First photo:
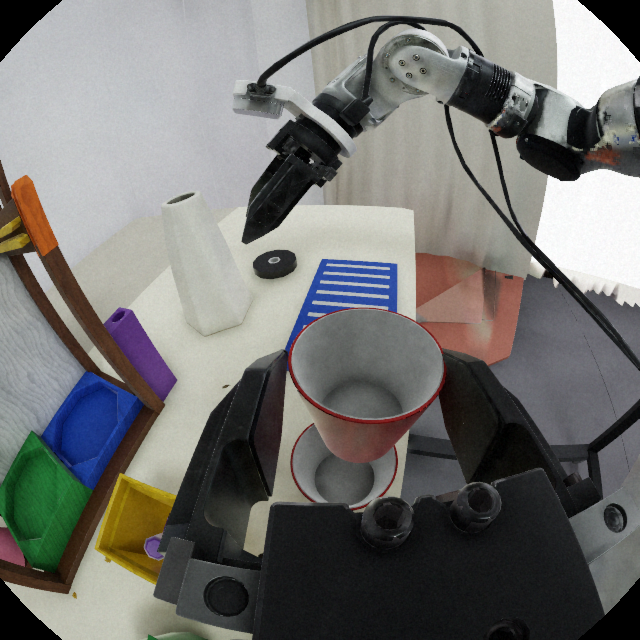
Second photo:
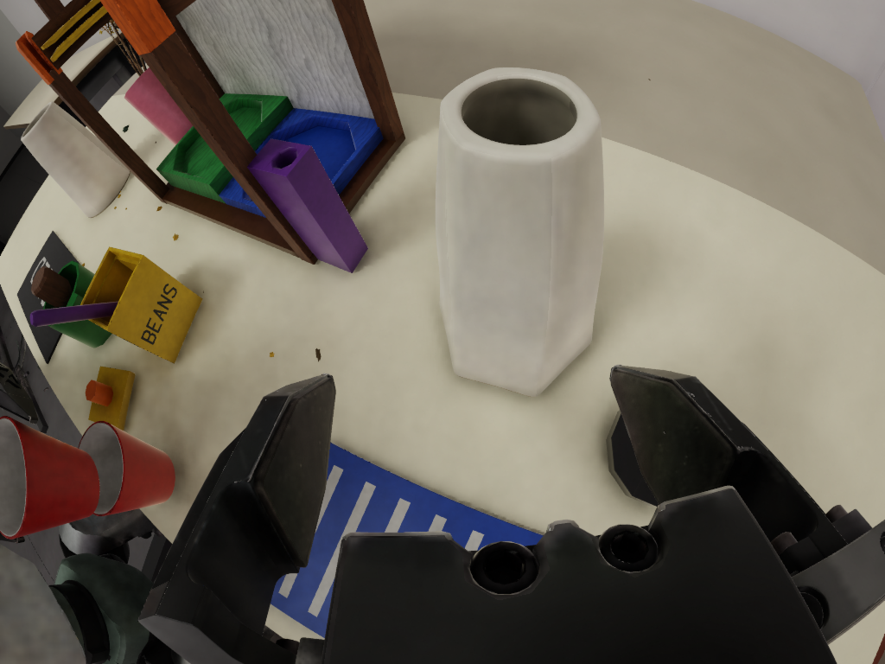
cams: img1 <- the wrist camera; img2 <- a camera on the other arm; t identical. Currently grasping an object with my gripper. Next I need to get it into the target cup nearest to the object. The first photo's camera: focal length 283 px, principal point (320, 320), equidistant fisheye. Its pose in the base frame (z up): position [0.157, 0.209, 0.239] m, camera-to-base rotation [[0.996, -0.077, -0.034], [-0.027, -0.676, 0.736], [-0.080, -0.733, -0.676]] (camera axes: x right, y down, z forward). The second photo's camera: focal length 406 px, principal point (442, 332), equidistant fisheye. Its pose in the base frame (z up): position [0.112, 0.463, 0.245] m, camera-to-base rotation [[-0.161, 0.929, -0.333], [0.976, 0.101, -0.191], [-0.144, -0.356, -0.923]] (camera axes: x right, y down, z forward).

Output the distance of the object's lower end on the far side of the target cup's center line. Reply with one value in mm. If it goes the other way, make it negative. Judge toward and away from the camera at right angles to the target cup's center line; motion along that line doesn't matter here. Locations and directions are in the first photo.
9.9
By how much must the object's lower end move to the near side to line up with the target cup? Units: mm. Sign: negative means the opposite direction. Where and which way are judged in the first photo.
9.9
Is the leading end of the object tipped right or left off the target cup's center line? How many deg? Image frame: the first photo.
left, 1.8°
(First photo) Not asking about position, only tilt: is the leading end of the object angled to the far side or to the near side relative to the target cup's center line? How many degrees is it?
near side, 4.8°
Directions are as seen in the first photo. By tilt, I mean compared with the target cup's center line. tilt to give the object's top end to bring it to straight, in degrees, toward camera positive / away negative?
+4.8°
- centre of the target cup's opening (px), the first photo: (344, 459)
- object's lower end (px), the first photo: (359, 429)
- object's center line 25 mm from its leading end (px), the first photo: (363, 398)
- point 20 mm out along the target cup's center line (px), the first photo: (343, 444)
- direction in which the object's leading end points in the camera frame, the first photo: [0.04, 0.79, 0.62]
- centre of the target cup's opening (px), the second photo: (97, 468)
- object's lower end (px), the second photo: (81, 483)
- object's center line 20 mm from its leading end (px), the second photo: (52, 481)
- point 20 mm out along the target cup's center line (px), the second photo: (69, 463)
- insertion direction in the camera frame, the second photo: [0.14, 0.36, 0.92]
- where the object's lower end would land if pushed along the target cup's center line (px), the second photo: (103, 486)
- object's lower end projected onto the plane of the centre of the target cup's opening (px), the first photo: (358, 441)
